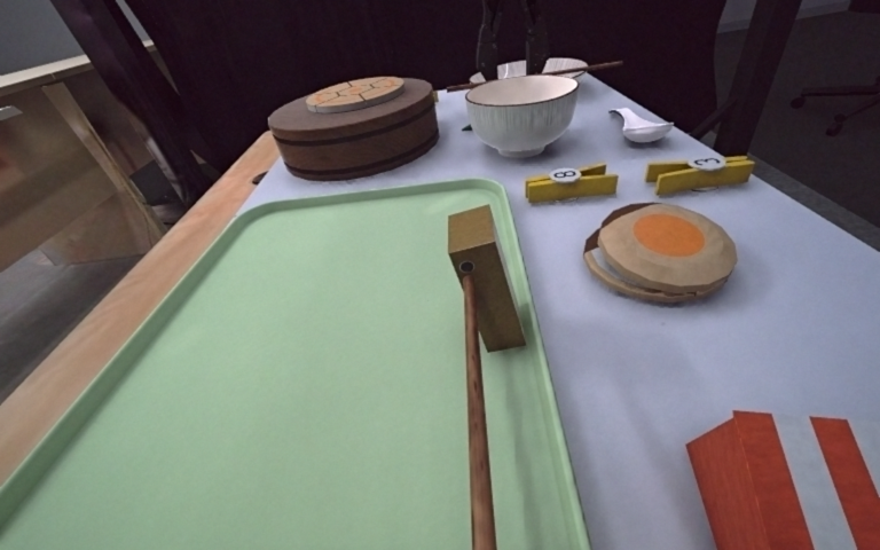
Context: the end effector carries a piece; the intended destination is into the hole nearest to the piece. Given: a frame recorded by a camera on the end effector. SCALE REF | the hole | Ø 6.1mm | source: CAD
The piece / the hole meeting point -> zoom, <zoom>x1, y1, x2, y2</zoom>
<zoom>420, 230, 540, 350</zoom>
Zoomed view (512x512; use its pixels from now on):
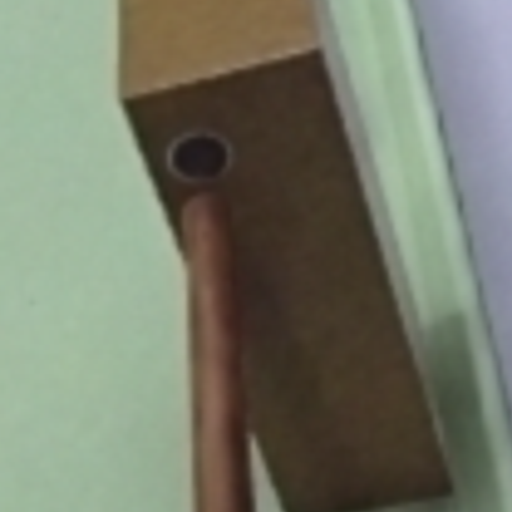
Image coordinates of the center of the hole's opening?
(199, 157)
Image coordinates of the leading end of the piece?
(207, 208)
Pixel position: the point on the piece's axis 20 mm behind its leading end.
(214, 325)
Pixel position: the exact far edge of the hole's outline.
(201, 179)
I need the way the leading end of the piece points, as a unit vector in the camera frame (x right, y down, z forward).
[0.03, -0.57, 0.82]
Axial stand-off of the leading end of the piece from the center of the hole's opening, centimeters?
0.15 cm
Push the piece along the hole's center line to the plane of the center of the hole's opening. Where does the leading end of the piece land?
(206, 200)
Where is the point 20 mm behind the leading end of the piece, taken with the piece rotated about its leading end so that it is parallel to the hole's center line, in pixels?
(214, 335)
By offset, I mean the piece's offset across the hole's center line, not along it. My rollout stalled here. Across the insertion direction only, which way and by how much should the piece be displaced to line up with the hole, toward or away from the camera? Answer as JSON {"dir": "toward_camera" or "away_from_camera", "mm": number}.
{"dir": "toward_camera", "mm": 6.0}
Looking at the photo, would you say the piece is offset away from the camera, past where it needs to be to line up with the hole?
Yes
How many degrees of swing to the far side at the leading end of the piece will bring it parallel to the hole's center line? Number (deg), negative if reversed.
-4
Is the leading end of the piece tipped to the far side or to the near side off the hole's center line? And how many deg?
far side, 4°
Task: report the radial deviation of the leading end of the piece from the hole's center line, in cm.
0.60 cm
